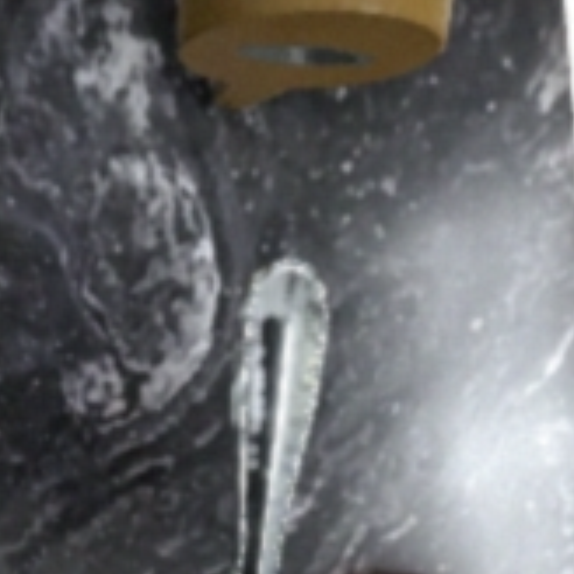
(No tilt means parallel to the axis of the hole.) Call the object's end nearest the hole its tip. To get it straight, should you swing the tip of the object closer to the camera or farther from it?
closer
